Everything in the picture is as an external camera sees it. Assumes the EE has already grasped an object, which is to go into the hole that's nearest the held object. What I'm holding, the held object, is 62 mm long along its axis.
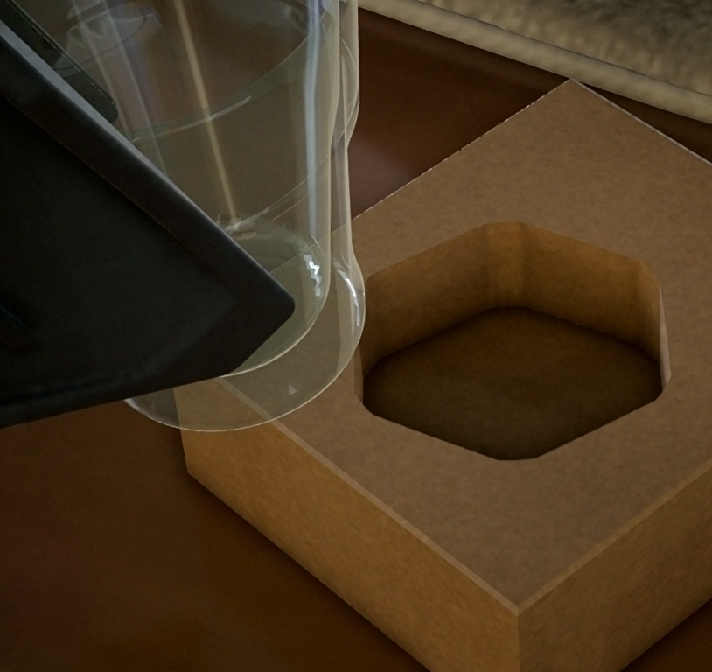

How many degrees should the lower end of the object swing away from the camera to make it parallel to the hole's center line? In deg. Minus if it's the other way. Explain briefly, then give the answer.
If it were straight, the object would be seen about 46° from end-on
It's seen about 44° from end-on
Its tail end leans 46 - 44 = 2° nearer to the camera, so its lower end points further from the camera
Final answer: -2
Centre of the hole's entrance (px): (509, 335)
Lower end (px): (235, 335)
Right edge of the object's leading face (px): (365, 313)
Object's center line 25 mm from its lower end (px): (195, 205)
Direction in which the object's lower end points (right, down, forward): [0.14, 0.67, 0.73]
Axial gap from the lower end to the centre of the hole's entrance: 2.3 mm
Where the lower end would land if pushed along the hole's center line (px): (237, 347)
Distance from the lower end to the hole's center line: 36.9 mm
